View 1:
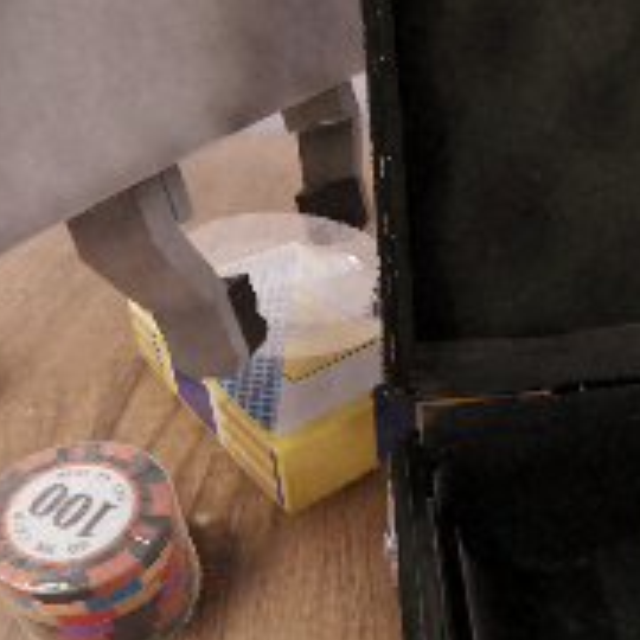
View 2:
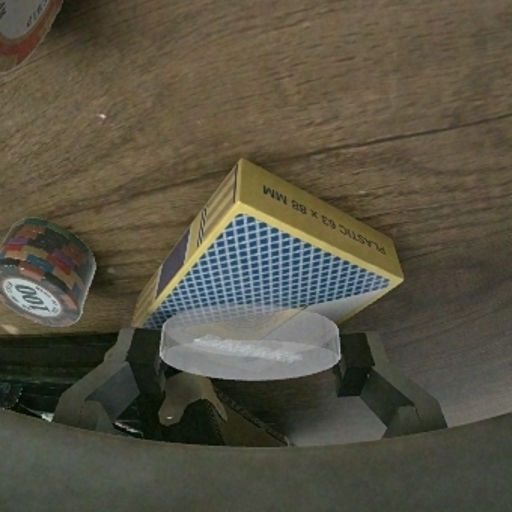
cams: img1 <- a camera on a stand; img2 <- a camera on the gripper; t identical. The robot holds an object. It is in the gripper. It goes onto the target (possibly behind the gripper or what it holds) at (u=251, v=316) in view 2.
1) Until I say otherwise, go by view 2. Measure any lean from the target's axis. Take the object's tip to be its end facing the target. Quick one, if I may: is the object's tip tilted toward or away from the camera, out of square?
Toward

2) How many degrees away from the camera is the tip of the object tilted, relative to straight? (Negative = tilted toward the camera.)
-10°
